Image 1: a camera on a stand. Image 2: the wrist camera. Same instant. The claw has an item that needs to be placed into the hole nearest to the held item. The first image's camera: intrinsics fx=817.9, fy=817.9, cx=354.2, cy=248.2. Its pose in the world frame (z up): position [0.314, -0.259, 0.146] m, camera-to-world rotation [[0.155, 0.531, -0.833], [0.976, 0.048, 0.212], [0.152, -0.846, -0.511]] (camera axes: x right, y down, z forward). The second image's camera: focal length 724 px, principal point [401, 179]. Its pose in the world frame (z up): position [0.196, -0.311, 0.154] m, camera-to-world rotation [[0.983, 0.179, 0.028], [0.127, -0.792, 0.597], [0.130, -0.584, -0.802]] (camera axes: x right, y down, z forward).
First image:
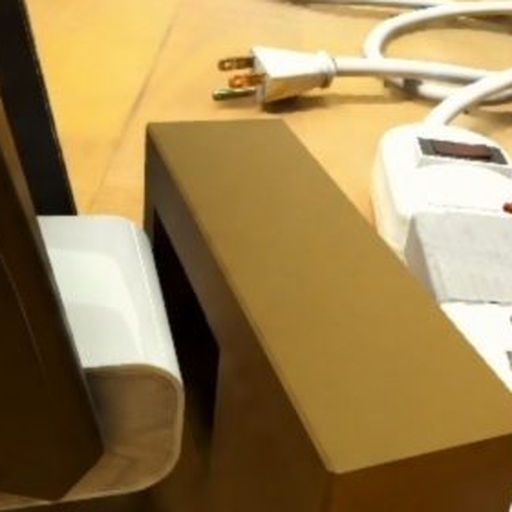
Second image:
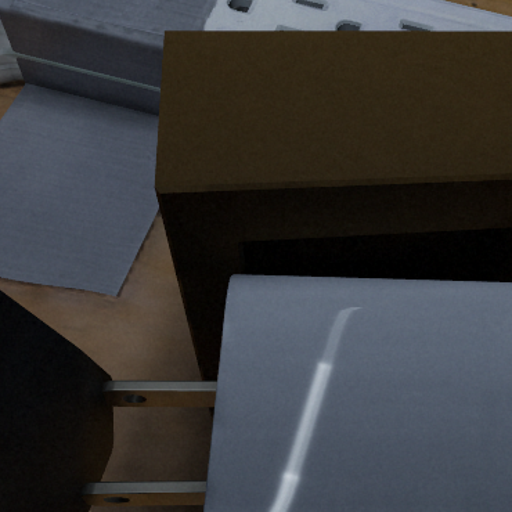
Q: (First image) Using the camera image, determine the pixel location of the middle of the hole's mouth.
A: [179, 334]
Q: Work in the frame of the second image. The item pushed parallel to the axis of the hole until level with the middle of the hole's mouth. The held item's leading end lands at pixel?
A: [371, 289]
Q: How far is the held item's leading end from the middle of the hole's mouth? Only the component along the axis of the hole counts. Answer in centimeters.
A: 0.21 cm
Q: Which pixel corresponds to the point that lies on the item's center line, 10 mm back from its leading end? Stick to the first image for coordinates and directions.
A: [104, 345]
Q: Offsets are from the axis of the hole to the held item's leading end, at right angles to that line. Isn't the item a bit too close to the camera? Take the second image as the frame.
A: No
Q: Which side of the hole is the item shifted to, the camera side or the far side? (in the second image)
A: The far side, 2.1 mm.
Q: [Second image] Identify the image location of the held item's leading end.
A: [373, 301]
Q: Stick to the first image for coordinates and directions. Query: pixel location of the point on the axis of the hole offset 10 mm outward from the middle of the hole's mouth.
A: [120, 342]
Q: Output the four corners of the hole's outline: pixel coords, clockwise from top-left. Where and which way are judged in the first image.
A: [154, 204], [220, 346], [208, 481], [150, 325]
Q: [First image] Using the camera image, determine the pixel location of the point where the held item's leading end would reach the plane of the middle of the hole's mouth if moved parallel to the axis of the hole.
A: [176, 339]
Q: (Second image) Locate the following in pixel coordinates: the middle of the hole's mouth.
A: [383, 281]
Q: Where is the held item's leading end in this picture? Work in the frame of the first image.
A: [164, 341]
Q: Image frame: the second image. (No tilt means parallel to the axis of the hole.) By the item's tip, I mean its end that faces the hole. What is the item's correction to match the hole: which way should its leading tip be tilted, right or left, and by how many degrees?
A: Left, 5 degrees
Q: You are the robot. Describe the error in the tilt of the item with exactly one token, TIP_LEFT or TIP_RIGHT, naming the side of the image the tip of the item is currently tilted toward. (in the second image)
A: TIP_RIGHT
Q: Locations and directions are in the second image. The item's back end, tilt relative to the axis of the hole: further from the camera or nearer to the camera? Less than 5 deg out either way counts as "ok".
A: ok
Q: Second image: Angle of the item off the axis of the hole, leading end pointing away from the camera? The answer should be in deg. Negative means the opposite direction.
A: +2
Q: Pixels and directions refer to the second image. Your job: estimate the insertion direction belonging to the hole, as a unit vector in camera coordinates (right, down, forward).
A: [-0.14, -0.81, 0.57]
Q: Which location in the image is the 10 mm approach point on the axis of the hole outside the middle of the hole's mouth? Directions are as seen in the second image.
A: [392, 343]
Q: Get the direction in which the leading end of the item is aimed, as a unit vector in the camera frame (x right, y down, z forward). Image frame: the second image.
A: [-0.05, -0.80, 0.59]
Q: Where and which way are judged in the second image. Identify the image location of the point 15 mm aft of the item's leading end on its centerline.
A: [375, 398]
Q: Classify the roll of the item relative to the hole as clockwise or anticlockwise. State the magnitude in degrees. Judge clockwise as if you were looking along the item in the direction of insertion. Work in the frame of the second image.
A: 1 deg clockwise
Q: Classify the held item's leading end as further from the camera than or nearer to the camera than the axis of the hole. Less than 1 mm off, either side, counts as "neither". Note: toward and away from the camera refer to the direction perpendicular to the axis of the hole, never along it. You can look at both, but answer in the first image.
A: further
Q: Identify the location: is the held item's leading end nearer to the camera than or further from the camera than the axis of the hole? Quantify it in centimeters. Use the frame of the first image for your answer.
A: 0.28 cm further
